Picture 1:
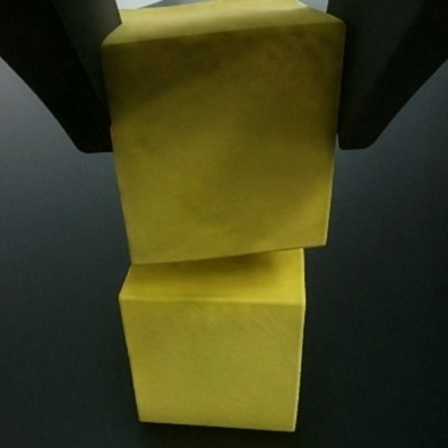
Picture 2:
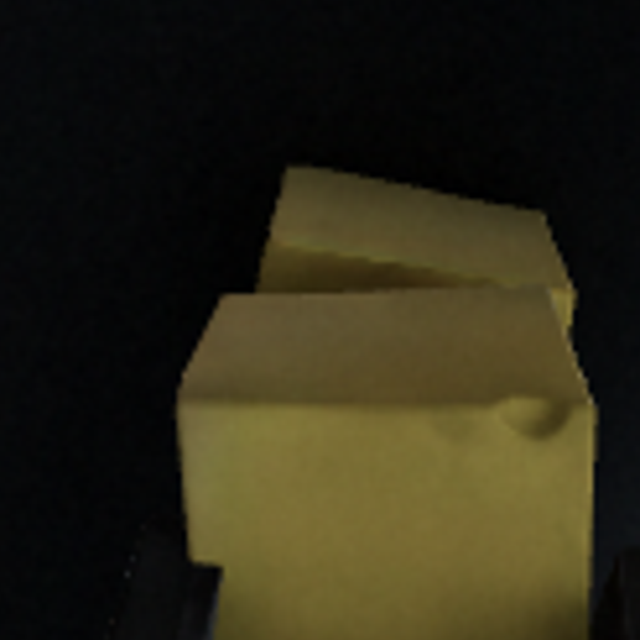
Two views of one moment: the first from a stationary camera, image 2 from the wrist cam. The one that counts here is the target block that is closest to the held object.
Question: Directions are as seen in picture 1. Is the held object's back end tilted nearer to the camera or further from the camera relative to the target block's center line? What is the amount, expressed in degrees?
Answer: 0 degrees
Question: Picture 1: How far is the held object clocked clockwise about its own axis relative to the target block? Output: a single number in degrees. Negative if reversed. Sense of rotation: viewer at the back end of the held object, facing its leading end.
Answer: -14
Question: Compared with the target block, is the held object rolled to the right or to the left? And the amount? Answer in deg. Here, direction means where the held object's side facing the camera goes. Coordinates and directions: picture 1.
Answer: Right, 14 degrees
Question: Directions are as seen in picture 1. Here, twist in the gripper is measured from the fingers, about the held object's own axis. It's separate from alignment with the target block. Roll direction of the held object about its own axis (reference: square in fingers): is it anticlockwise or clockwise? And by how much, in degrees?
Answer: Anticlockwise, 7 degrees
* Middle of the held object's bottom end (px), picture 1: [216, 214]
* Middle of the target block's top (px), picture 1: [217, 250]
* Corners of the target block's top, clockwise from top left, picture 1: [151, 211], [302, 212], [305, 301], [115, 295]
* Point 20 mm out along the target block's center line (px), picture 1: [213, 154]
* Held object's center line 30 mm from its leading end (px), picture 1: [210, 44]
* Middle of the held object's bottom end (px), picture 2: [392, 447]
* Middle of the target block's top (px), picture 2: [392, 416]
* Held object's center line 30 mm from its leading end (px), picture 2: [391, 576]
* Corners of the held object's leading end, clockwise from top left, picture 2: [218, 294], [552, 279], [557, 585], [242, 598]
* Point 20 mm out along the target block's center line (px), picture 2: [391, 490]
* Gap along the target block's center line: 8.1 mm
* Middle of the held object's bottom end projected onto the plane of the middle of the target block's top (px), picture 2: [393, 419]
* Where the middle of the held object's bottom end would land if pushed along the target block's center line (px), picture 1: [217, 250]
